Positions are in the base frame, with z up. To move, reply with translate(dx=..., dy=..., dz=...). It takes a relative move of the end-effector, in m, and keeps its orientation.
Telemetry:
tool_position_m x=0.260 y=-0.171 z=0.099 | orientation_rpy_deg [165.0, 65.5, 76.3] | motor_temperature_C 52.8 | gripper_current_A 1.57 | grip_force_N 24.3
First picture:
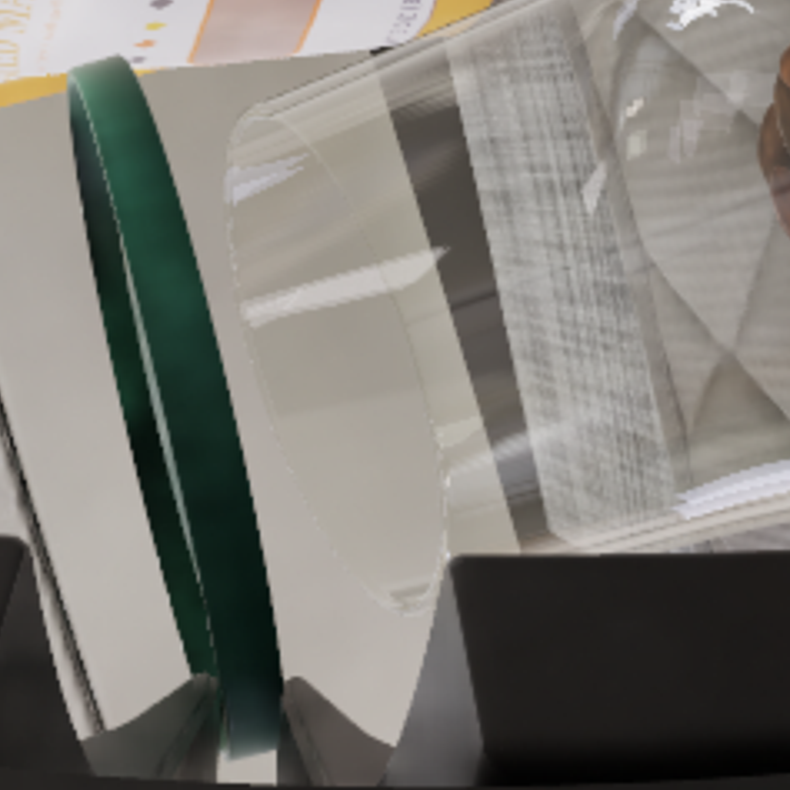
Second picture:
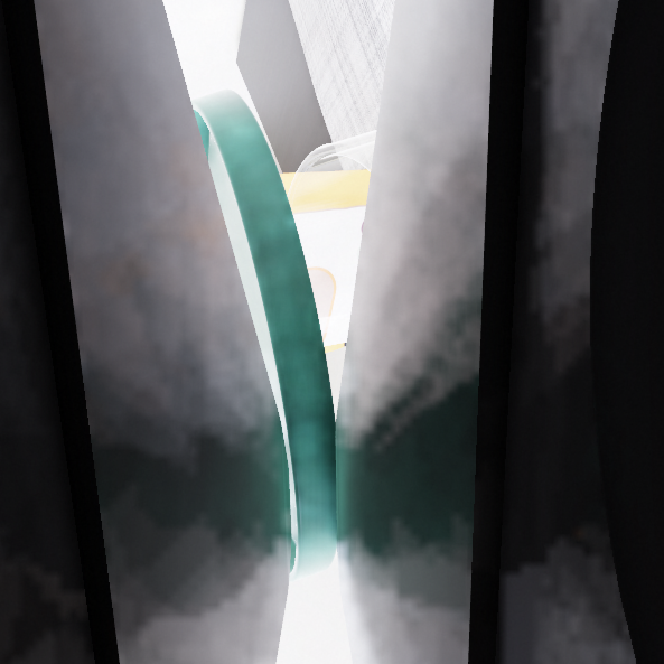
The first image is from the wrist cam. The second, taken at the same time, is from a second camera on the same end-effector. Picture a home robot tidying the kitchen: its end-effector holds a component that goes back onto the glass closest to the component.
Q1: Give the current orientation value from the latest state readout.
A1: [165.0, 65.5, 76.3]
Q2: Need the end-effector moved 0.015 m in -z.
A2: translate(dx=0.000, dy=0.000, dz=-0.015)
